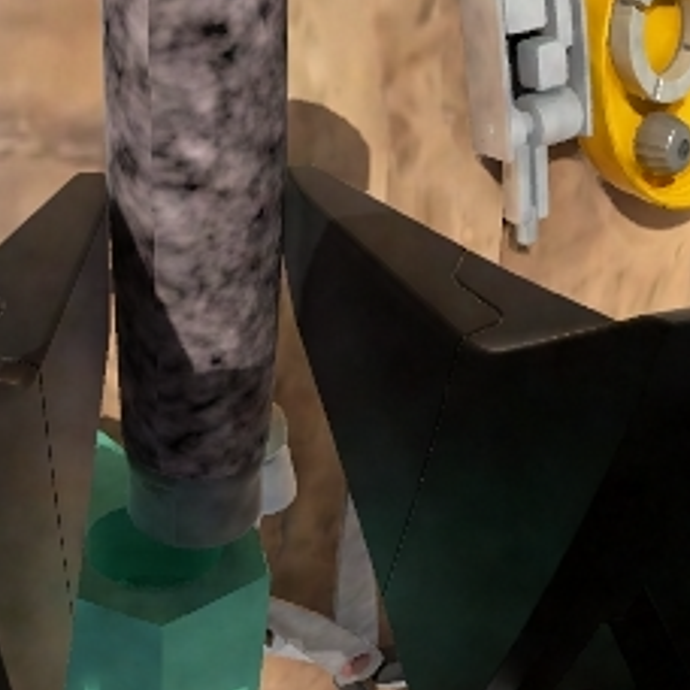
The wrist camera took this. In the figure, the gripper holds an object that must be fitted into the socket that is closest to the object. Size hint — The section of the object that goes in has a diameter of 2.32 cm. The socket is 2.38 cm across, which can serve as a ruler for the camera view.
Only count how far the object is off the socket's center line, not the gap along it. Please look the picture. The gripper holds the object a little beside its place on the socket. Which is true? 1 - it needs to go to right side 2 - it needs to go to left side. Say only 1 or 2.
2
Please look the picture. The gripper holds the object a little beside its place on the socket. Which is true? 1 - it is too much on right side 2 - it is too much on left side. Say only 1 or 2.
1
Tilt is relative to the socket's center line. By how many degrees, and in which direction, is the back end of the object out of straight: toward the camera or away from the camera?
6°, toward the camera
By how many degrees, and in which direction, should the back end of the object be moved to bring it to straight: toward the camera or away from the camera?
6°, away from the camera
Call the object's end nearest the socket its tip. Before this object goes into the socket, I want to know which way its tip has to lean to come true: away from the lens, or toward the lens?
Toward the lens
